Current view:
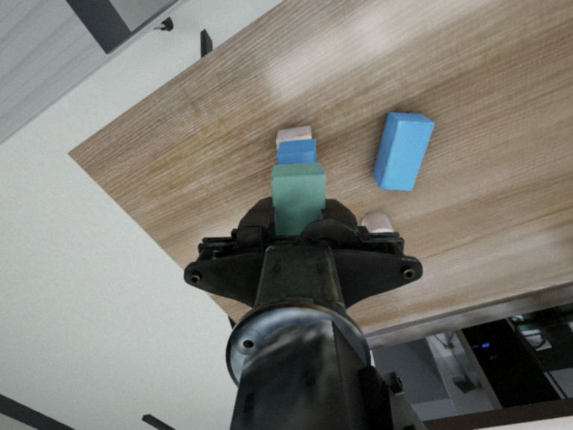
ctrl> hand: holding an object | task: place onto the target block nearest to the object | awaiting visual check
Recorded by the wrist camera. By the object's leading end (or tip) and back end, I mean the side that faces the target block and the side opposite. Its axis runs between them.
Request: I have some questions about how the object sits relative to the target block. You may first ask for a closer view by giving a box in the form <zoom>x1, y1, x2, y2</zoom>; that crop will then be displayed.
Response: <zoom>200, 90, 380, 270</zoom>
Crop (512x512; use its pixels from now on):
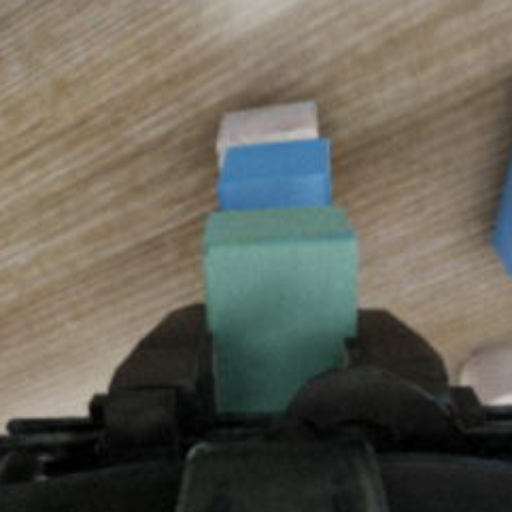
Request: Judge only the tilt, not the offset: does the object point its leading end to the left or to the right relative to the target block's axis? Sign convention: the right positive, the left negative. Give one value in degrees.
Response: -1
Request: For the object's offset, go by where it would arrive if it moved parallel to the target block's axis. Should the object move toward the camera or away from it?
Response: away
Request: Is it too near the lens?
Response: Yes
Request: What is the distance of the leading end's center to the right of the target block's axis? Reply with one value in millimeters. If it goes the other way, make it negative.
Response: 0
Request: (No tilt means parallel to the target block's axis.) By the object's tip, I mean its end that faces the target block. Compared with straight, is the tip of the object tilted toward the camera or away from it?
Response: The tip is tilted 11° away from the camera.
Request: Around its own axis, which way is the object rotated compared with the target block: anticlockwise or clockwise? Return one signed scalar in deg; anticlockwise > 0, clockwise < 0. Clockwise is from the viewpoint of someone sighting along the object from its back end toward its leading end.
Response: -3
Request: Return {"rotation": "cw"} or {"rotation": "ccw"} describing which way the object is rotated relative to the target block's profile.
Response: {"rotation": "cw"}
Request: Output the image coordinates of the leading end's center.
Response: [279, 335]
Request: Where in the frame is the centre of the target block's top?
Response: [282, 284]
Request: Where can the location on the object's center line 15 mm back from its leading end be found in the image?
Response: [279, 360]
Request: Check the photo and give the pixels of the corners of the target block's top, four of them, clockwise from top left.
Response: [215, 182], [330, 173], [339, 373], [240, 378]
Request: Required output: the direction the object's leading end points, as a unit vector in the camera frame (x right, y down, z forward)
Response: [0.04, -0.38, 0.92]
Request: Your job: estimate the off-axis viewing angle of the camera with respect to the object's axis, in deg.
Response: 21
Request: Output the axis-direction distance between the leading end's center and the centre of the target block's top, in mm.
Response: 34
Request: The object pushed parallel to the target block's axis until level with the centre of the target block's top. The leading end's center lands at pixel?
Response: [281, 269]
